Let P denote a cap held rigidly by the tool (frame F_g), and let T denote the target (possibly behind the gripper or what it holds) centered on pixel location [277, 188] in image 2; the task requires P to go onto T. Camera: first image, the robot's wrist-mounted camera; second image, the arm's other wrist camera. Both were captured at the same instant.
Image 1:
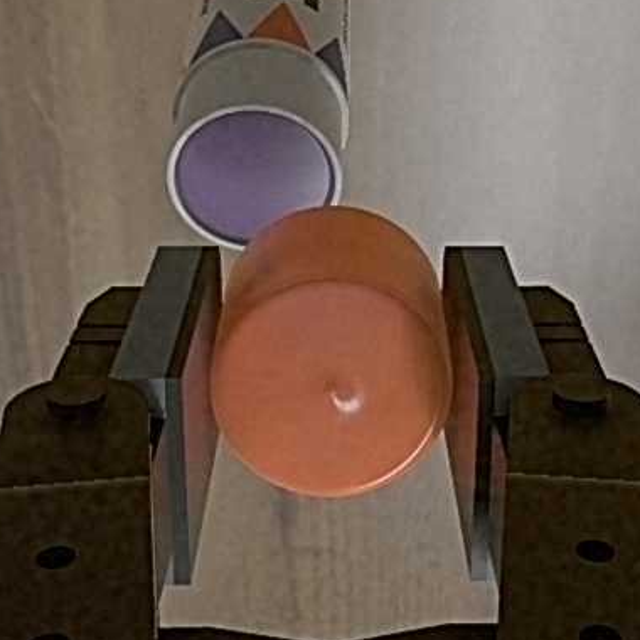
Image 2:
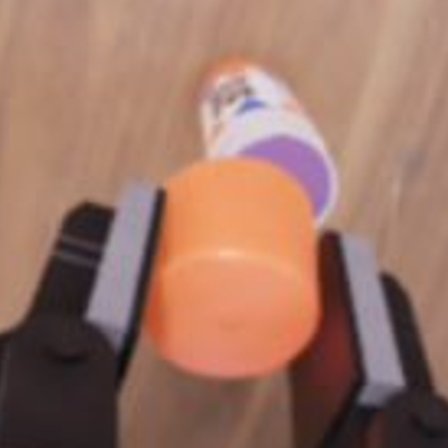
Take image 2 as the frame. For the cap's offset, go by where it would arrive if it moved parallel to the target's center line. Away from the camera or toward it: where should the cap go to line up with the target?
Away from it
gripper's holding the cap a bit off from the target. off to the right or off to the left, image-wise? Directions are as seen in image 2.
to the left
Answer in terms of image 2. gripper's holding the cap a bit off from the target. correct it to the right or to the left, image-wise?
to the right
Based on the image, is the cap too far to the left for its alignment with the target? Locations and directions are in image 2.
Yes
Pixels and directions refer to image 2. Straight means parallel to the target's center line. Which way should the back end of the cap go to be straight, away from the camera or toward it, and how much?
Toward the camera, 15 degrees.
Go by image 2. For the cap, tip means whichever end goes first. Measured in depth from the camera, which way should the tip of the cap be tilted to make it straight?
Away from the camera
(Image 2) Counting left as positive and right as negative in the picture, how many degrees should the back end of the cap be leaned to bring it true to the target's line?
-9°
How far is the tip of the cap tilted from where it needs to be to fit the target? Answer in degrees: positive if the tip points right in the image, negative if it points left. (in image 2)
+9°
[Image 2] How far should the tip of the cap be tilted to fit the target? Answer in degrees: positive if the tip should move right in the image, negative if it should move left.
-9°
